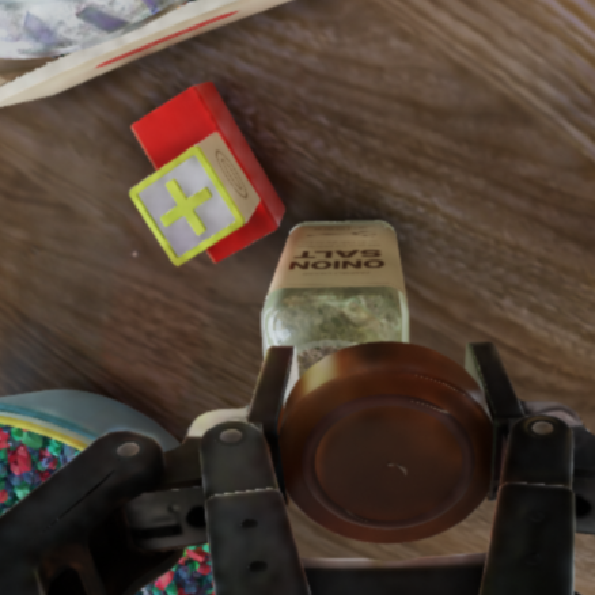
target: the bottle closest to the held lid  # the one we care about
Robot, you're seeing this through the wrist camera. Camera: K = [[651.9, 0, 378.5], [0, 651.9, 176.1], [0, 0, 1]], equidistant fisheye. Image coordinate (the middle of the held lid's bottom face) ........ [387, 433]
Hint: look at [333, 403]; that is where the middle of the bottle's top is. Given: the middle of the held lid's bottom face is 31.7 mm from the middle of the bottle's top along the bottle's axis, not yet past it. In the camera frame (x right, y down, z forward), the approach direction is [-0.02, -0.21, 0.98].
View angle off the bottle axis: 32°
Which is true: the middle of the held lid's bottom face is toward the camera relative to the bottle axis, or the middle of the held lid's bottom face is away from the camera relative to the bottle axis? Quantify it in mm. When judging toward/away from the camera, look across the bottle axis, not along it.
12.3 mm toward
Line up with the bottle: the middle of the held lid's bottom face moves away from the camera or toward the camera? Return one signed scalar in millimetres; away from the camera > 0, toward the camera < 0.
12.3
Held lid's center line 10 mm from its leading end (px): [388, 460]
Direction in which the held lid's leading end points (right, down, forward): [-0.02, -0.20, 0.98]
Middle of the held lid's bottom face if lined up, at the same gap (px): [328, 476]
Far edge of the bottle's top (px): [334, 461]
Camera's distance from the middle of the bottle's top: 17.6 cm
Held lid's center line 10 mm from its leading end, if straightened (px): [388, 461]
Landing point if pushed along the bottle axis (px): [382, 364]
